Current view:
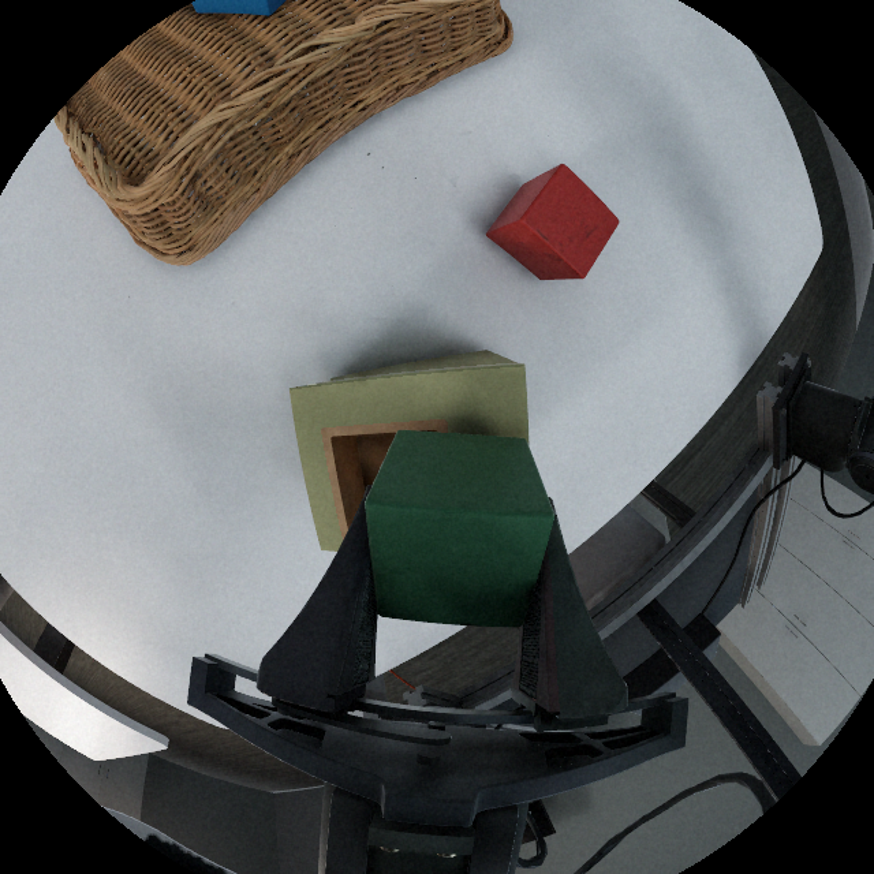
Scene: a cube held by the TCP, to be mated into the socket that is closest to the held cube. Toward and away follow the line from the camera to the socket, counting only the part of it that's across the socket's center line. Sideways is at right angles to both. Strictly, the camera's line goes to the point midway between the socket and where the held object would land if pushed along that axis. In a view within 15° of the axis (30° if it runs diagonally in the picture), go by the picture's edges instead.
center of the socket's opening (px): (388,486)
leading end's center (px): (458,488)
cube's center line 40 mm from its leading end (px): (453,555)
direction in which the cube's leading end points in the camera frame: [0.09, -0.39, 0.91]
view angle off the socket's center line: 27°
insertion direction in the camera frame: [0.16, -0.23, 0.96]
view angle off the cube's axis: 32°
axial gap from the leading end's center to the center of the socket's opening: 11 mm
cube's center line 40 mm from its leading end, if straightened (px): (445,536)
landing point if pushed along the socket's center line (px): (460,479)
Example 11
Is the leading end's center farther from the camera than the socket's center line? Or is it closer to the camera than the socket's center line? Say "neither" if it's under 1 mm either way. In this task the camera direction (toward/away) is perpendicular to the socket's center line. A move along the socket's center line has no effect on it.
closer
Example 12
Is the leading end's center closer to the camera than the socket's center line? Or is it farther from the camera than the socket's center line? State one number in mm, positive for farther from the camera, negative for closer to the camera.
-20
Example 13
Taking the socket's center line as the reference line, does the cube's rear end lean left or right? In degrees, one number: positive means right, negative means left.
8
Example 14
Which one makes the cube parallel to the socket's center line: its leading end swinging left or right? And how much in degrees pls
right, 8°
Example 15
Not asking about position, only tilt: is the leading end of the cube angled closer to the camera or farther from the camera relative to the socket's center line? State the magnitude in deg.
closer, 7°
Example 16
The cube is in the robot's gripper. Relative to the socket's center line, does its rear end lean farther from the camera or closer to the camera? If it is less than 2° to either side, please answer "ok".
farther
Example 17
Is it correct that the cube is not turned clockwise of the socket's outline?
No
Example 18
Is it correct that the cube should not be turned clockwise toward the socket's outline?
Yes
